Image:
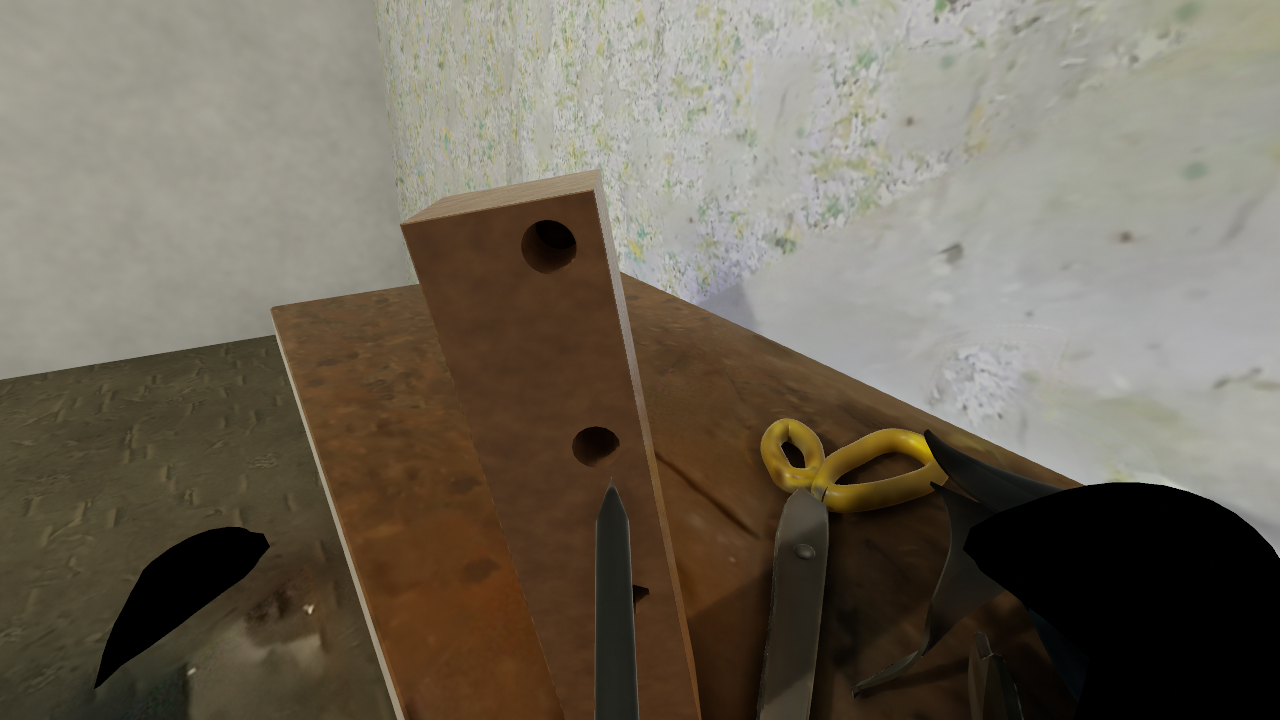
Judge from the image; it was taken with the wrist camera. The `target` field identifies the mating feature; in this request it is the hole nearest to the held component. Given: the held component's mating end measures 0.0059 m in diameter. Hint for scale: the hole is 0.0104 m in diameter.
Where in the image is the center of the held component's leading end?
(611, 476)
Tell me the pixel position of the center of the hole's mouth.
(596, 447)
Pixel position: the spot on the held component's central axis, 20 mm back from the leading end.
(613, 558)
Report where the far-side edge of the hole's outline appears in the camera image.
(595, 467)
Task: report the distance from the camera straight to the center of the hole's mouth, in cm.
13.5 cm
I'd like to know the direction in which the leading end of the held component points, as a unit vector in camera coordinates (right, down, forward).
[-0.06, -0.54, 0.84]
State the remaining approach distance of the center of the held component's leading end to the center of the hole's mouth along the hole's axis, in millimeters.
13 mm
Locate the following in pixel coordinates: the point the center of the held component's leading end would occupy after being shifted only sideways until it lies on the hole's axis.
(593, 482)
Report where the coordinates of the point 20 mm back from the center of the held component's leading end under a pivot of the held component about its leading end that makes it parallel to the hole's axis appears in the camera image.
(608, 545)
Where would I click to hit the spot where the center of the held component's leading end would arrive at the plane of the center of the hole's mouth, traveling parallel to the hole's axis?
(612, 441)
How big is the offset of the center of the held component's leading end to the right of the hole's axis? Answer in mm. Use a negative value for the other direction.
3
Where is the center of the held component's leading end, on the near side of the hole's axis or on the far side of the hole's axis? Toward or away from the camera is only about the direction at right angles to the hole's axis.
Near side
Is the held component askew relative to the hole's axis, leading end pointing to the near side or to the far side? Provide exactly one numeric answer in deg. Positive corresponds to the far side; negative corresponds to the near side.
-8
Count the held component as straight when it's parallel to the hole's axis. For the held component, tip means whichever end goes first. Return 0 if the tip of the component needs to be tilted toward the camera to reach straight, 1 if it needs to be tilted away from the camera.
1
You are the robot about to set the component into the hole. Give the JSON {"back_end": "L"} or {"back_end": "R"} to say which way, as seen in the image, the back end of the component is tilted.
{"back_end": "R"}
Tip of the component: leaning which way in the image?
Left
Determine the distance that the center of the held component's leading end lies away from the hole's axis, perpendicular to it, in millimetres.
4
